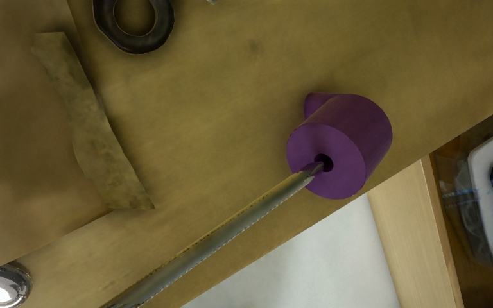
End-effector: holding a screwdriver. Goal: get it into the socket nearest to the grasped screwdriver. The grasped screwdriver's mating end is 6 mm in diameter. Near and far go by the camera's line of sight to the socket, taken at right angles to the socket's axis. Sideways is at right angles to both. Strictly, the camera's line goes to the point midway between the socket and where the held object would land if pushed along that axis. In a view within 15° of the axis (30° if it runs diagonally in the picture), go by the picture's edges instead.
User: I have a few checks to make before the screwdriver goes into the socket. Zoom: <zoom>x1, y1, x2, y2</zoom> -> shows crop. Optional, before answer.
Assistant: <zoom>230, 120, 330, 220</zoom>
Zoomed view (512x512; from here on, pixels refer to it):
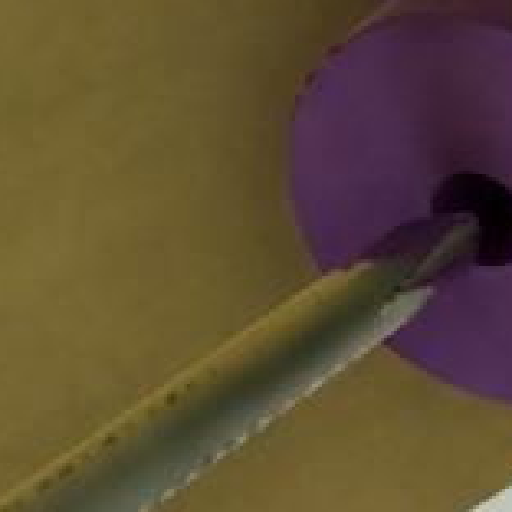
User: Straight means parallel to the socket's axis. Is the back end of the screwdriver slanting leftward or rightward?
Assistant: It slants leftward.
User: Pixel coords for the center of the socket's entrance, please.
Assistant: (479, 219)
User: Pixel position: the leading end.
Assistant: (471, 224)
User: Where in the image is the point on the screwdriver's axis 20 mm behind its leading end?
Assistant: (302, 344)
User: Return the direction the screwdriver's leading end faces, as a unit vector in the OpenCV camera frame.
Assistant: [0.70, -0.40, 0.59]
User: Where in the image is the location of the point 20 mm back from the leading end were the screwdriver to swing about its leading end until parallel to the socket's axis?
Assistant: (343, 365)
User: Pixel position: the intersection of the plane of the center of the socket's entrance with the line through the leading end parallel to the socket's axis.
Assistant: (479, 215)
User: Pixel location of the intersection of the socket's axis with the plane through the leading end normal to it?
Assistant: (470, 229)
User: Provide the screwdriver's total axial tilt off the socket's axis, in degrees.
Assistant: 10
